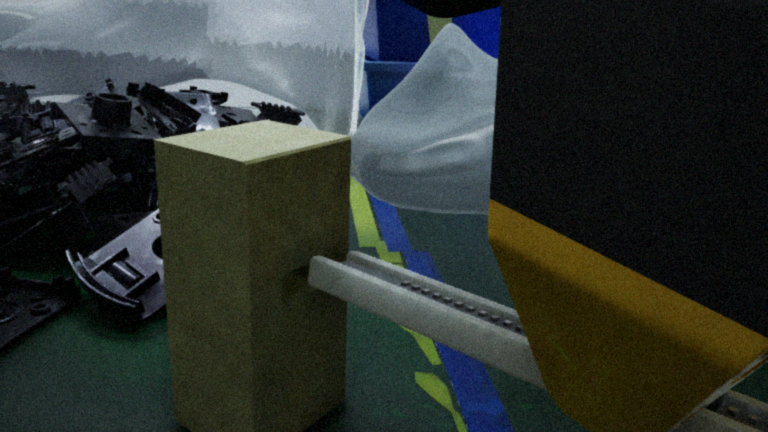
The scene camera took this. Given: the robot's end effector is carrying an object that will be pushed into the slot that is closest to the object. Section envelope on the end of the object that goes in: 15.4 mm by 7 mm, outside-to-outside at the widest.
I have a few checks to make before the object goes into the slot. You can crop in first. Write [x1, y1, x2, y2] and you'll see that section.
[140, 42, 530, 432]
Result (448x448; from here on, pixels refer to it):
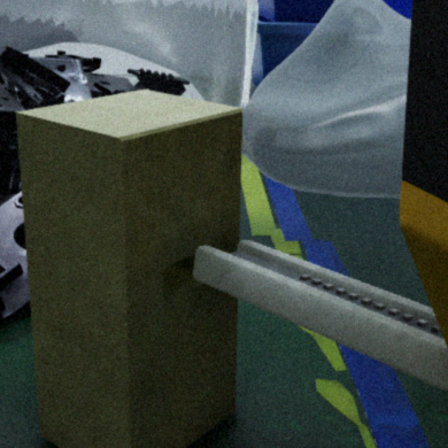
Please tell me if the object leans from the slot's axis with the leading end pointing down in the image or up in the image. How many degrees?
Up, 2.7°
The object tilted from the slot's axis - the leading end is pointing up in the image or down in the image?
Up
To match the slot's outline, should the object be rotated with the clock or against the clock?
against
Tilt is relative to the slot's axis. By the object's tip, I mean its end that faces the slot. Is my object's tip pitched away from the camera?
Yes.
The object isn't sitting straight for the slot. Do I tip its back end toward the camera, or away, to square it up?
Away
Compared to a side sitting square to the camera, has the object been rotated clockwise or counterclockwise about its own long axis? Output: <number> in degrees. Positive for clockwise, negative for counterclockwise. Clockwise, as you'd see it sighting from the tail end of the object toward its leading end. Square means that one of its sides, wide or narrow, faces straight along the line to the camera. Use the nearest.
-21.7
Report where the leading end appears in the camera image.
(219, 257)
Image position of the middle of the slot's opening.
(190, 272)
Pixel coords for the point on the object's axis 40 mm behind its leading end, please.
(384, 324)
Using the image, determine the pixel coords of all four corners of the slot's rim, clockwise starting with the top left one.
(163, 267), (216, 244), (215, 277), (163, 303)
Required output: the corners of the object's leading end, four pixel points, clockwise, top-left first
(192, 244), (248, 237), (243, 269), (188, 279)
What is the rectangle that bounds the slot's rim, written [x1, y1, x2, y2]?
[163, 244, 216, 303]
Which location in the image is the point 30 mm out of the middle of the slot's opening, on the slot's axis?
(313, 316)
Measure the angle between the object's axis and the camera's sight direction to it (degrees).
47.8°
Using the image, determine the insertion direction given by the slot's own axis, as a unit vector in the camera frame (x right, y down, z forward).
[-0.82, -0.22, 0.54]
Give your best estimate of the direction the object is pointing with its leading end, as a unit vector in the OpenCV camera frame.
[-0.74, -0.23, 0.63]
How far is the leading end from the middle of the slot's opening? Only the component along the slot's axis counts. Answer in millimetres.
6.4 mm
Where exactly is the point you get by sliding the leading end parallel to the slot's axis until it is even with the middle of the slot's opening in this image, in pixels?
(195, 249)
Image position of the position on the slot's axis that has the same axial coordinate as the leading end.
(214, 281)
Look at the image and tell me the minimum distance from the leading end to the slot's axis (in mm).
5.0 mm
